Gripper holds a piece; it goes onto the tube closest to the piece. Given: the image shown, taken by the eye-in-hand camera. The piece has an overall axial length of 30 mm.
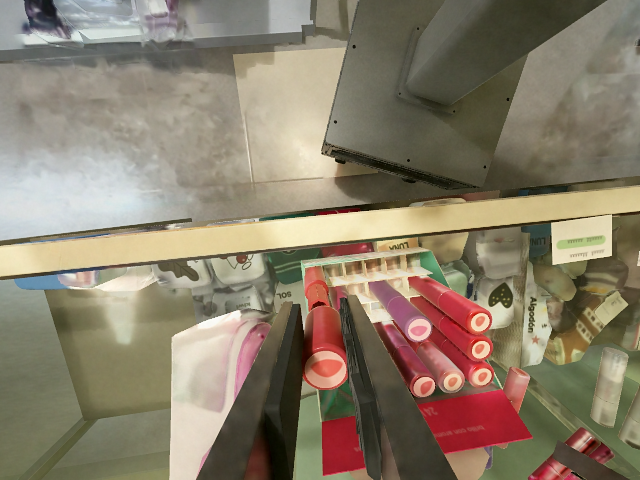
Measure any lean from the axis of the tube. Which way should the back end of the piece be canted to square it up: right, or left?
It should be canted right.
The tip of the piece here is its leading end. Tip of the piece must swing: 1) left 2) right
1
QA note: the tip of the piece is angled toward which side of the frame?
Right
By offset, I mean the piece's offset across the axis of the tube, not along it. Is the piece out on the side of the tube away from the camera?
No
